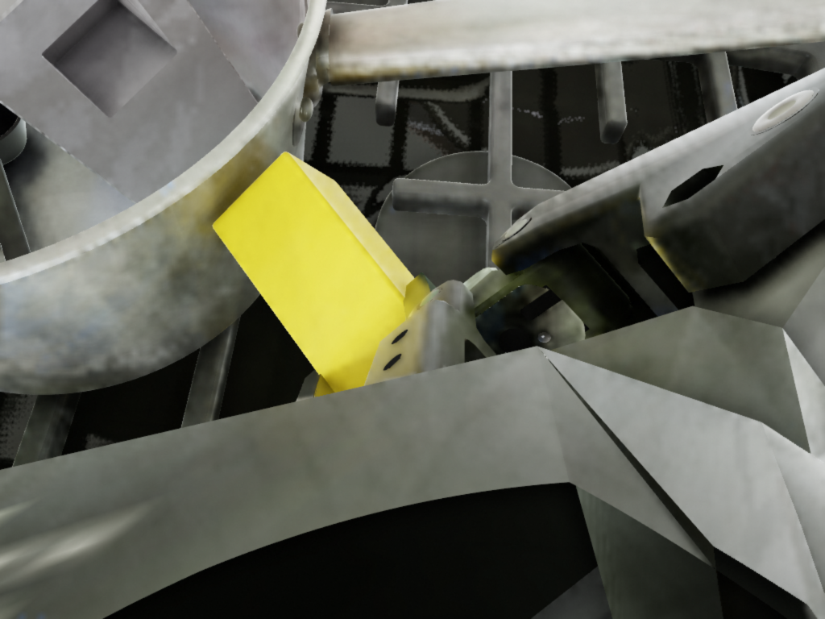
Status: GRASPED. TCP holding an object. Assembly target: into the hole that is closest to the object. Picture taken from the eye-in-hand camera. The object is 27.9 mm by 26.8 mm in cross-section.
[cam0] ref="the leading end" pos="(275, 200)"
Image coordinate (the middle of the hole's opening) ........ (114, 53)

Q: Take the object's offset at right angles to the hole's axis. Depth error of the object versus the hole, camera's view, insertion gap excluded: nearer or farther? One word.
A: farther

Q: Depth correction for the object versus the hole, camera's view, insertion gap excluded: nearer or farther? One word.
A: nearer

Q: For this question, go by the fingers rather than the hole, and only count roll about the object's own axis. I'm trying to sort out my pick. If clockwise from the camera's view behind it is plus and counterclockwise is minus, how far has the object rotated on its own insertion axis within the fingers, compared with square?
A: -5°

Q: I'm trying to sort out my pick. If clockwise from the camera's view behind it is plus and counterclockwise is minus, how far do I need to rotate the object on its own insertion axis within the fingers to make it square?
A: 5°

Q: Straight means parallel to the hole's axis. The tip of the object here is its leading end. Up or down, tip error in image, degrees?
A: Up 10°

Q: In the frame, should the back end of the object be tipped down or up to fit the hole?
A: up

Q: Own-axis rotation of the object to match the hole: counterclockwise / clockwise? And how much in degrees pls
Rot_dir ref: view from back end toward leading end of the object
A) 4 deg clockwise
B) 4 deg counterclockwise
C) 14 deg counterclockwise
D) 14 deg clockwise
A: D

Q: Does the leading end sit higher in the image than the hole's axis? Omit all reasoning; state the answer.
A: No

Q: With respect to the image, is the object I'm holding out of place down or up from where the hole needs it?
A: down
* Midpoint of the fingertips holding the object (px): (394, 357)
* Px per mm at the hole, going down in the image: 3.5
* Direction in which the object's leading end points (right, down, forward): [-0.60, -0.75, 0.27]
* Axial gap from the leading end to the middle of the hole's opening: 67.0 mm
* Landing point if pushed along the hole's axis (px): (127, 68)
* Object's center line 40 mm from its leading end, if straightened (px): (382, 296)
